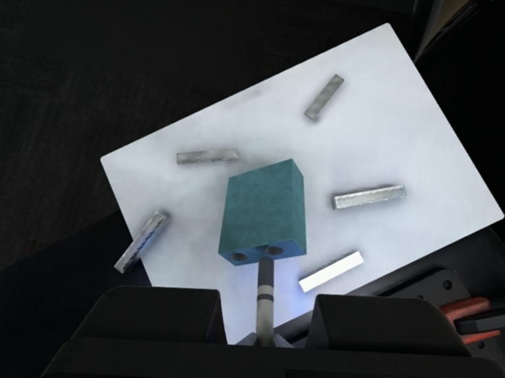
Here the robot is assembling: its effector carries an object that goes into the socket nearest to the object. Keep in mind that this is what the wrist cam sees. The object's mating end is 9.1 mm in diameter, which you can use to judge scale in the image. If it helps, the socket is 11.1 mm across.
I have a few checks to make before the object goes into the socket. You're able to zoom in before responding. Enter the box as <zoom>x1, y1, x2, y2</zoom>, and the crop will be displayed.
<zoom>220, 220, 320, 320</zoom>
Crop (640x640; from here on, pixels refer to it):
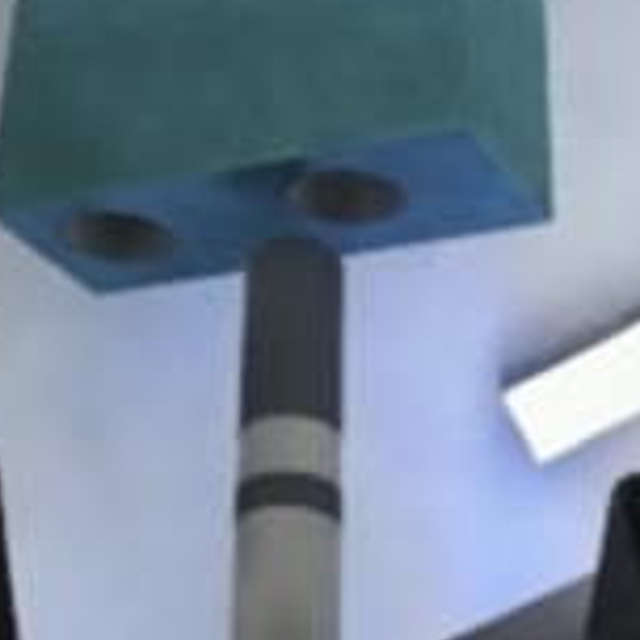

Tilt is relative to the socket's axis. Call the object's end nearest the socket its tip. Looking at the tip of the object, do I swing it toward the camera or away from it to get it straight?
Toward

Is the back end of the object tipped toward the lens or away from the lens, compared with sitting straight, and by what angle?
Toward the lens, 8°

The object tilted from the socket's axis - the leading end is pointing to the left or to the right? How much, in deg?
Left, 1 degree

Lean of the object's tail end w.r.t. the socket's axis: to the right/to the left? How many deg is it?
Right, 1 degree

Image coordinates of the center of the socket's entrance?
[345, 197]

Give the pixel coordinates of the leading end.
[294, 259]

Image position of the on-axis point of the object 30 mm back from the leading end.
[286, 575]

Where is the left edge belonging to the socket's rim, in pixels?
[286, 194]

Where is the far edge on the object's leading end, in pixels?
[294, 285]

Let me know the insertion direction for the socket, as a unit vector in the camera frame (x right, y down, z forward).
[0.07, -0.80, 0.60]

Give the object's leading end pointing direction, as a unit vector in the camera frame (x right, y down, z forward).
[0.05, -0.71, 0.71]

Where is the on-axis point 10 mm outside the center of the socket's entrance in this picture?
[342, 297]

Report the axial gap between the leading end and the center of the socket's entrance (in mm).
6.6 mm

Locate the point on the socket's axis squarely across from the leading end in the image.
[343, 262]

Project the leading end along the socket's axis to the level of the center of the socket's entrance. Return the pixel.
[297, 194]
